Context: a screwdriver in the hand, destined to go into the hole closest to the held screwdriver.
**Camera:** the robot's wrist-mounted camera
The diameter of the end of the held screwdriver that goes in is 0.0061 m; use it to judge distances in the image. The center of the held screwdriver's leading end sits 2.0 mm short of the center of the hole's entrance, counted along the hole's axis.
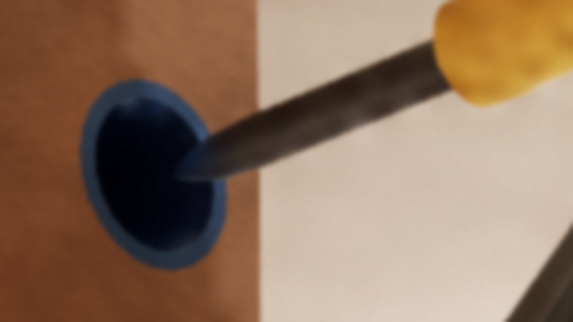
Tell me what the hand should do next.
It's lined up and straight, so push it straight in.

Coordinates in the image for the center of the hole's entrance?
(155, 173)

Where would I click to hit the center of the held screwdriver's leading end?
(179, 173)

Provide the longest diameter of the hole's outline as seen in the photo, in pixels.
160

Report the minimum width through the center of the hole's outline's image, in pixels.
112

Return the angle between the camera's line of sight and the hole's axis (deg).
48.1

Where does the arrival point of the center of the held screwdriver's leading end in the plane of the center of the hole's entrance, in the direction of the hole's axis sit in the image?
(153, 183)

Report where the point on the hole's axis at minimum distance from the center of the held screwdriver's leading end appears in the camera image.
(181, 163)
